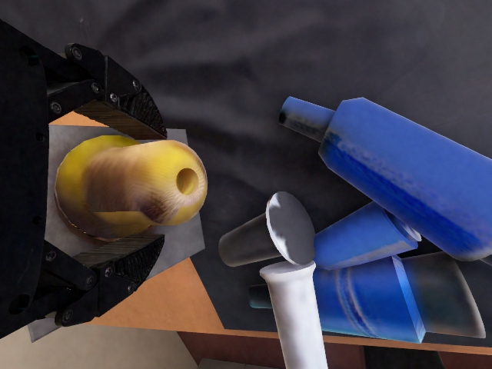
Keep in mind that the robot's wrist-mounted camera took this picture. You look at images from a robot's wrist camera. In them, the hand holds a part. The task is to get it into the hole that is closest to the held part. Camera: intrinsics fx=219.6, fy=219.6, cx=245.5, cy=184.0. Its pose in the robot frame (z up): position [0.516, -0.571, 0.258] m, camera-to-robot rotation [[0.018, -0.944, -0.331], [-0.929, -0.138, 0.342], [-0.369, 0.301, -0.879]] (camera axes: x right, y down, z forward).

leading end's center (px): [119, 186]
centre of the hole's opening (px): [122, 192]
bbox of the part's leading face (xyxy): [54, 136, 165, 238]
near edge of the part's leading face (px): [53, 190]
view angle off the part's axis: 22°
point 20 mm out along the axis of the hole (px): [133, 192]
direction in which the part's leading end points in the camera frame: [-0.79, 0.04, 0.61]
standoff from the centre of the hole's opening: 11.3 mm
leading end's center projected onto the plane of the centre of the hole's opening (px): [114, 187]
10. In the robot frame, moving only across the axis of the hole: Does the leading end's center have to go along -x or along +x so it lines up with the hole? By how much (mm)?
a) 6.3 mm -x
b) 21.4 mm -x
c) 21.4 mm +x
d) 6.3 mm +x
a
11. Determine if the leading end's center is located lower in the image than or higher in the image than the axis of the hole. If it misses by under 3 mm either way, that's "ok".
higher
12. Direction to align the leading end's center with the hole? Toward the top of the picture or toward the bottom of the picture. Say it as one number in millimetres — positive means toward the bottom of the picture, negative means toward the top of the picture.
5.2
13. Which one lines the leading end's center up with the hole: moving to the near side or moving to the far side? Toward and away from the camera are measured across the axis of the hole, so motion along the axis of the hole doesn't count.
far side
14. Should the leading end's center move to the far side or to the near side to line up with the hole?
far side
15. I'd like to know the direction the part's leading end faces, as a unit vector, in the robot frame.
[-0.26, 0.94, -0.24]
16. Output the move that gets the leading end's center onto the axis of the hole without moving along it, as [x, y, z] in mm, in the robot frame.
[-6.3, -2.9, -5.0]
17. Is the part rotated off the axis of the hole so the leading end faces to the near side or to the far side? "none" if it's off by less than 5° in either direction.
none
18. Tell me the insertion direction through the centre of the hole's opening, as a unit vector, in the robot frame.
[-0.26, 0.94, -0.22]
